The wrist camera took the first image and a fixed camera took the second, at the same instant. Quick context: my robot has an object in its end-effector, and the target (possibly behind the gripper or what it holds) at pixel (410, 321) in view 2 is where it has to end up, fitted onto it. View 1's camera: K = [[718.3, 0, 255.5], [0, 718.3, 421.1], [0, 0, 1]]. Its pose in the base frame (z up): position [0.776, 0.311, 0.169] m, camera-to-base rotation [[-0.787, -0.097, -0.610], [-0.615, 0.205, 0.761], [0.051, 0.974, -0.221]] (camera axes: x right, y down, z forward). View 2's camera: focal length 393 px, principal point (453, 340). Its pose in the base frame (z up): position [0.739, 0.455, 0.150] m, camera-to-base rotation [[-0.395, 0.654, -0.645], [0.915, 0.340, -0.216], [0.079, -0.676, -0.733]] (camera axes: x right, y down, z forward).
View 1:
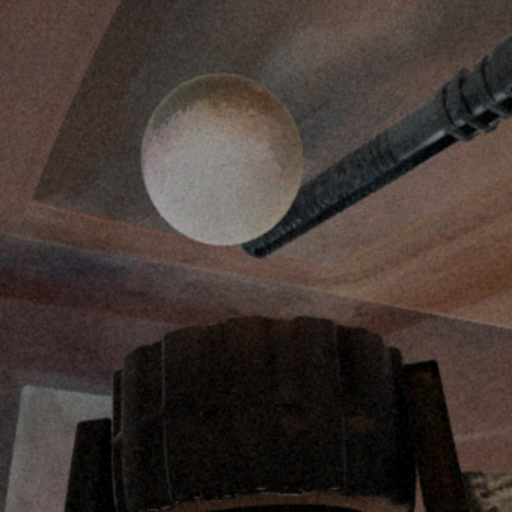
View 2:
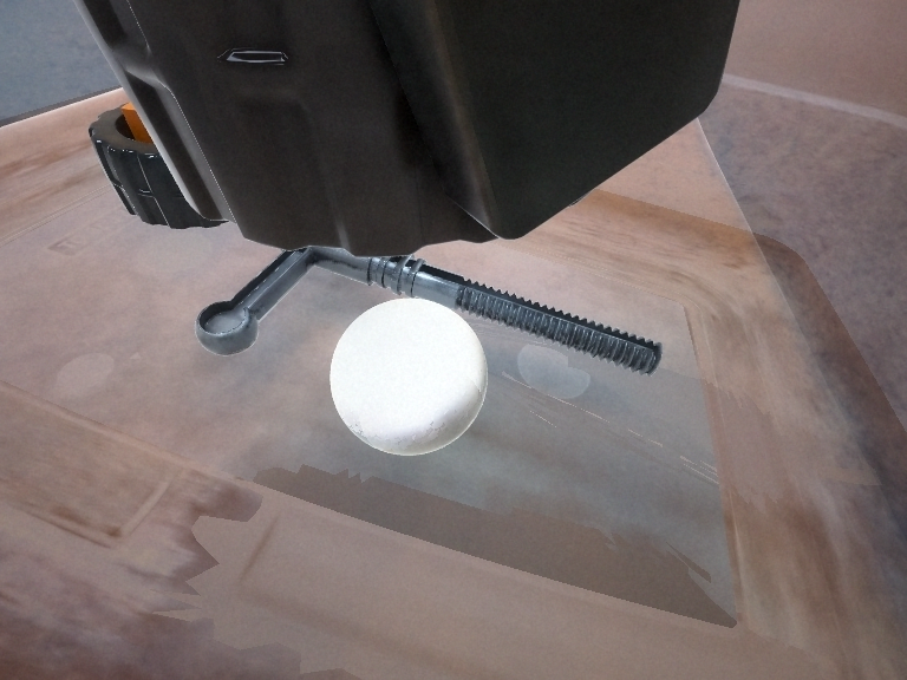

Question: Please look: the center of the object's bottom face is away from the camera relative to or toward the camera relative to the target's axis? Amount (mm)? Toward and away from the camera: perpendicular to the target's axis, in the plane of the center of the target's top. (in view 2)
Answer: Away, 5.5 mm

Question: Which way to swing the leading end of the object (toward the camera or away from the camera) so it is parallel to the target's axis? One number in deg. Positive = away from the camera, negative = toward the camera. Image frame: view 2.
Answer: -1

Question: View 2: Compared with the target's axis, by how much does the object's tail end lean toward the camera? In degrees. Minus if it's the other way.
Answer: 1

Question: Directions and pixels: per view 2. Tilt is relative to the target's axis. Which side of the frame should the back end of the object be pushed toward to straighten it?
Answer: Right

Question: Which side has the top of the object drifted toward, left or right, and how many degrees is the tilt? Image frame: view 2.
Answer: Left, 6°

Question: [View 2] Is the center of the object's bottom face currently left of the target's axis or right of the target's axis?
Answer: Left

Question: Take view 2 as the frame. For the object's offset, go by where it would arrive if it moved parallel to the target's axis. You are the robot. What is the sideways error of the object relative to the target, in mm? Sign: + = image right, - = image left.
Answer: -1.0 mm
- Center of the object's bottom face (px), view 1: (259, 379)
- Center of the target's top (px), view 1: (226, 235)
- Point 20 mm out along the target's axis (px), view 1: (230, 319)
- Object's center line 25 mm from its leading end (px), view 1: (265, 494)
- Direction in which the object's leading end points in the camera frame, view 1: [-0.05, -0.94, 0.33]
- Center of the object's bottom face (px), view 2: (403, 137)
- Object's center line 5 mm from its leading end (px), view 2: (398, 100)
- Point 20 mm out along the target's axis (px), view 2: (410, 236)
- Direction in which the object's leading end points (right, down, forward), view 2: [0.03, 0.66, 0.75]
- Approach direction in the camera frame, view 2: [-0.08, 0.68, 0.73]
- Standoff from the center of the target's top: 33.7 mm
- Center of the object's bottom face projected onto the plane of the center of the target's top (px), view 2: (405, 303)
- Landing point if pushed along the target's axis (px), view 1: (251, 233)
